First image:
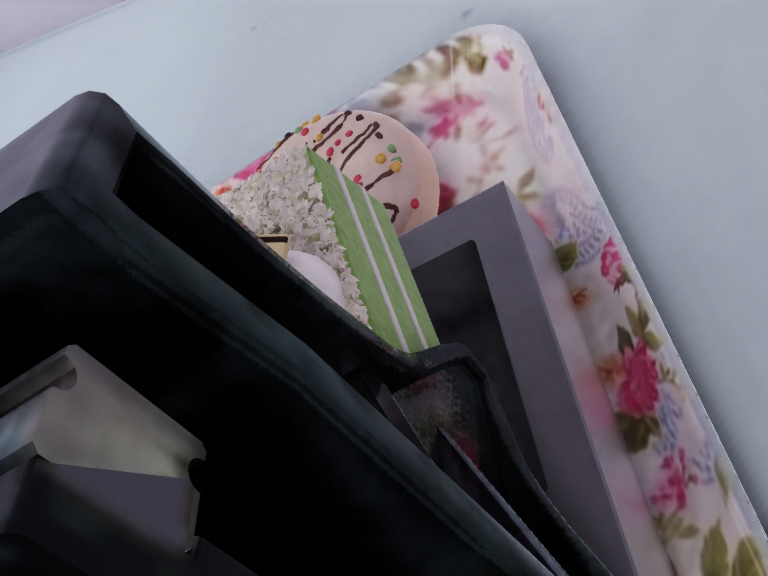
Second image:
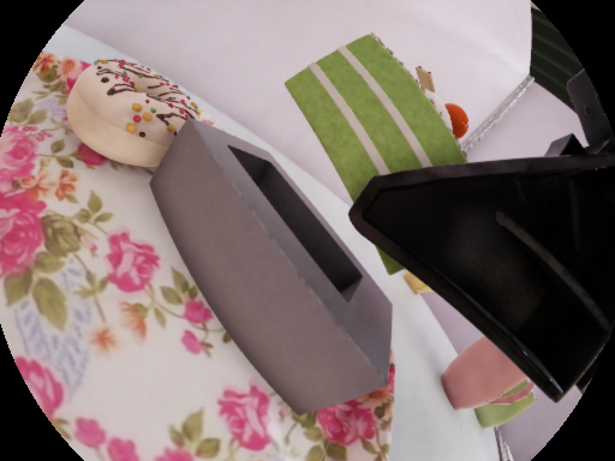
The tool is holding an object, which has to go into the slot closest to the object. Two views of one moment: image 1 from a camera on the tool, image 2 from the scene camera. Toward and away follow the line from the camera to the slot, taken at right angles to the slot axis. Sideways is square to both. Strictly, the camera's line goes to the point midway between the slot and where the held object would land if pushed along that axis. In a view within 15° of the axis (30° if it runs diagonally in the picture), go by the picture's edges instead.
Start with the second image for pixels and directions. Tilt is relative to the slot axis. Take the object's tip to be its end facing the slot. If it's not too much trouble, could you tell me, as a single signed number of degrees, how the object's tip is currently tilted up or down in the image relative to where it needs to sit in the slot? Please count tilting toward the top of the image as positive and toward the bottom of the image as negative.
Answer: +13°
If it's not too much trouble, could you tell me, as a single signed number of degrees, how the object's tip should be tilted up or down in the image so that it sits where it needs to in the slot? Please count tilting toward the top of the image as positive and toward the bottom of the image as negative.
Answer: -13°
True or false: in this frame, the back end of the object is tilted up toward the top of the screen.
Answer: False
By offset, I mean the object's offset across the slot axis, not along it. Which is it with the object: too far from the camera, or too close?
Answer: Too close to the camera, 5.7 mm.
